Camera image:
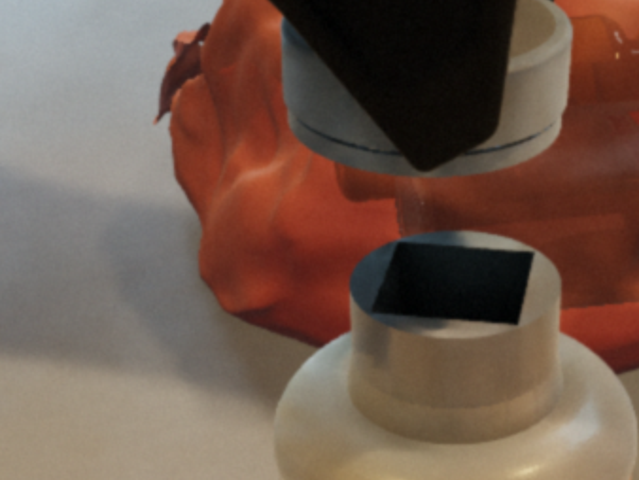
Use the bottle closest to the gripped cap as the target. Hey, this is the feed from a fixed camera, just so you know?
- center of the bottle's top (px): [455, 281]
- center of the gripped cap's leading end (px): [424, 116]
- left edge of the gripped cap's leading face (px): [288, 113]
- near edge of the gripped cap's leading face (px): [423, 177]
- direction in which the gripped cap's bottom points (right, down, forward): [-0.02, 0.85, 0.53]
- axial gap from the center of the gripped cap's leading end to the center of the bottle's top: 2.4 cm
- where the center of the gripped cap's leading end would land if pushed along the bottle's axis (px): [426, 265]
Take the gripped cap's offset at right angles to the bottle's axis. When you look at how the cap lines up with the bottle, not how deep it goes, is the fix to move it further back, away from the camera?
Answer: No
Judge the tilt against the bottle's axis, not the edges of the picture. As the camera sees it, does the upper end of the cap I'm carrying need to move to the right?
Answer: No
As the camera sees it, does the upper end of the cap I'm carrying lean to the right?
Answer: Yes
